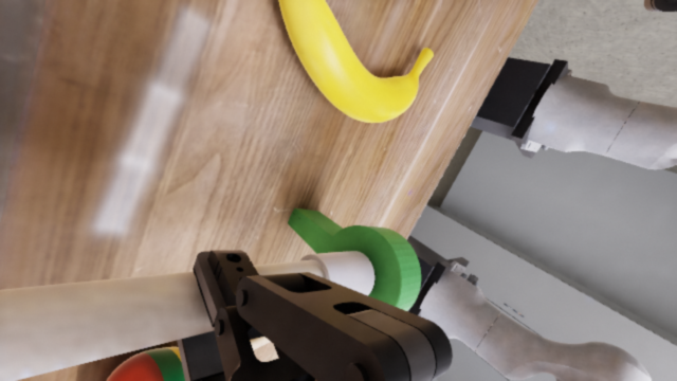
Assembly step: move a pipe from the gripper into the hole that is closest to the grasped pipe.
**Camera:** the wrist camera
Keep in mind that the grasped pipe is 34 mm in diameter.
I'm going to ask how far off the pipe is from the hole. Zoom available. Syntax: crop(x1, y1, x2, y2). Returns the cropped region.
crop(310, 200, 420, 310)
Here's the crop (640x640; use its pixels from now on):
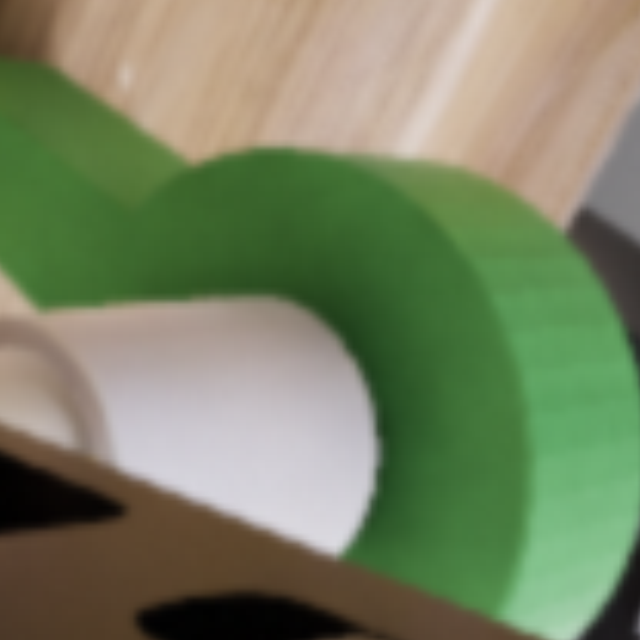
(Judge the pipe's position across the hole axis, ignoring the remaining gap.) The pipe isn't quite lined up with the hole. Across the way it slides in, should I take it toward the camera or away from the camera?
away
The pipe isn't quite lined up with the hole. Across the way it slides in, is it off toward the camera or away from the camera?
toward
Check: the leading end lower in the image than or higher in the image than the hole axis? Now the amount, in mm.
higher, 0.4 mm
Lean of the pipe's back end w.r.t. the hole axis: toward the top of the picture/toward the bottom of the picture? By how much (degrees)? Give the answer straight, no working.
down, 0.6°
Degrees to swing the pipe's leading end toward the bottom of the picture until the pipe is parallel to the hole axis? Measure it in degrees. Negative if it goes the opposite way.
0.6
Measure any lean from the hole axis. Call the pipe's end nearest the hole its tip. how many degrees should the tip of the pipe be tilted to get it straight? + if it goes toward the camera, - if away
-5.1°
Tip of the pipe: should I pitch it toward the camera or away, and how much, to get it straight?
Away, 5.1°
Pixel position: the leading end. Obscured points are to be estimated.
(268, 434)
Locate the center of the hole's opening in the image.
(266, 438)
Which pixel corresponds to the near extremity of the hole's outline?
(379, 420)
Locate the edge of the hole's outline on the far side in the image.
(162, 454)
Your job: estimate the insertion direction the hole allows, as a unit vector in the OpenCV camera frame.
[0.62, 0.14, 0.77]
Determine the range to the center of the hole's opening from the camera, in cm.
22.4 cm
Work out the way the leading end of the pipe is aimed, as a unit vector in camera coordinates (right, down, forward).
[0.68, 0.10, 0.72]
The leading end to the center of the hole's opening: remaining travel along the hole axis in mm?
5.8 mm
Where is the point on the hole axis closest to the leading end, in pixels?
(239, 442)
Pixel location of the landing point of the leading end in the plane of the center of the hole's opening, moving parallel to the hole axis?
(294, 430)
